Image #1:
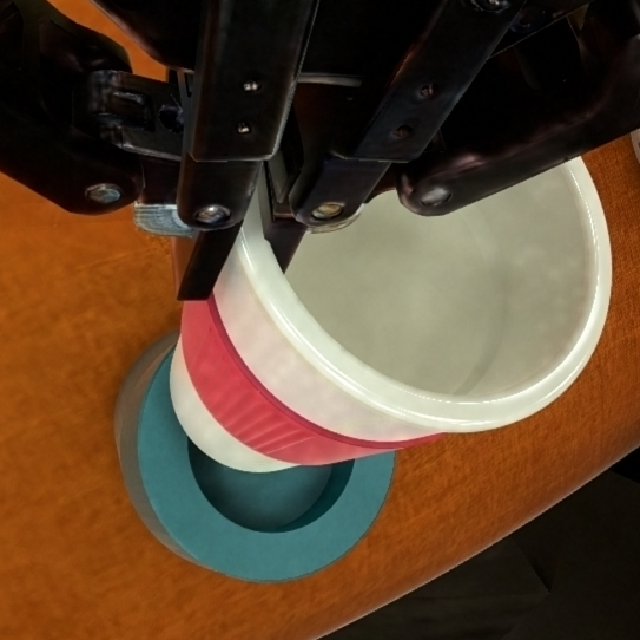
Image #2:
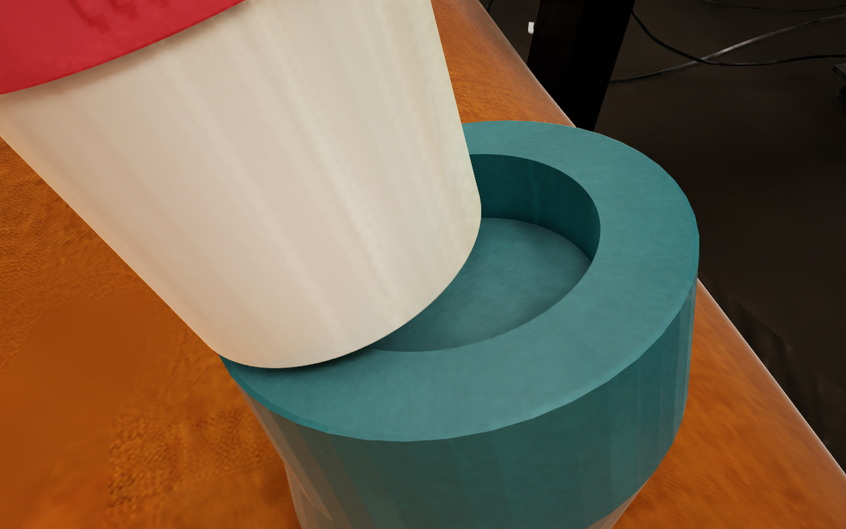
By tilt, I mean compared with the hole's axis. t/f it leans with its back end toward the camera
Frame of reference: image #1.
true
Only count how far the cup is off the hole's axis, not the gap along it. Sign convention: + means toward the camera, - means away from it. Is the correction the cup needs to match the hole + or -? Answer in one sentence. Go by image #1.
The correction is -.
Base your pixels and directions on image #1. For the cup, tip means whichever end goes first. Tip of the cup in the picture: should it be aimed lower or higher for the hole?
higher
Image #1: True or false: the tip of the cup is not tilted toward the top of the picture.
True
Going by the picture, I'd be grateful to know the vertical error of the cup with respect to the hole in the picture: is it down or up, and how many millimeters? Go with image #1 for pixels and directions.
Up, 23.6 mm
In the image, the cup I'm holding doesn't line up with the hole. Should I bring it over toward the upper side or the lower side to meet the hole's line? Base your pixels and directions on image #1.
lower
